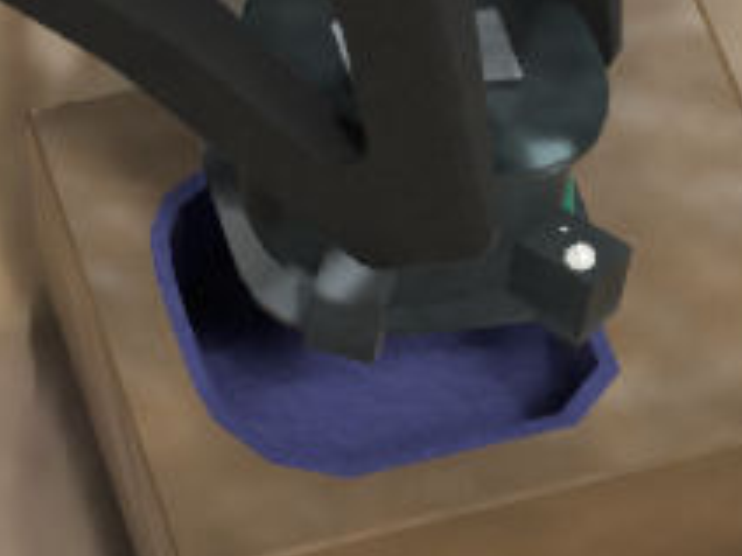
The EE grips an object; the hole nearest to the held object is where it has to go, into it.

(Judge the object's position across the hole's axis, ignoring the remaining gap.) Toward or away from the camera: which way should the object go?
Away from the camera
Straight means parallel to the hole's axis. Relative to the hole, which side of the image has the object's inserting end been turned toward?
Left
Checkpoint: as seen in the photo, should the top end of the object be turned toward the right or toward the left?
left
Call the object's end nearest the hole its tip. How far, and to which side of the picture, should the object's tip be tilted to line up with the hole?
9° to the right
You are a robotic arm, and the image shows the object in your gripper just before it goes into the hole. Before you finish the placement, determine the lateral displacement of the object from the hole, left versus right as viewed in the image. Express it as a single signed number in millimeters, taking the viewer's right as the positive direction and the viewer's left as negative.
+2.7 mm
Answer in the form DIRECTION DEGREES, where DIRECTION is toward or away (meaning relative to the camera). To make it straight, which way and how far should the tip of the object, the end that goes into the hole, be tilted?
away 7
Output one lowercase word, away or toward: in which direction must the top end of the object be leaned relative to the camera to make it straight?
toward
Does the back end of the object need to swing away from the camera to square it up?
No
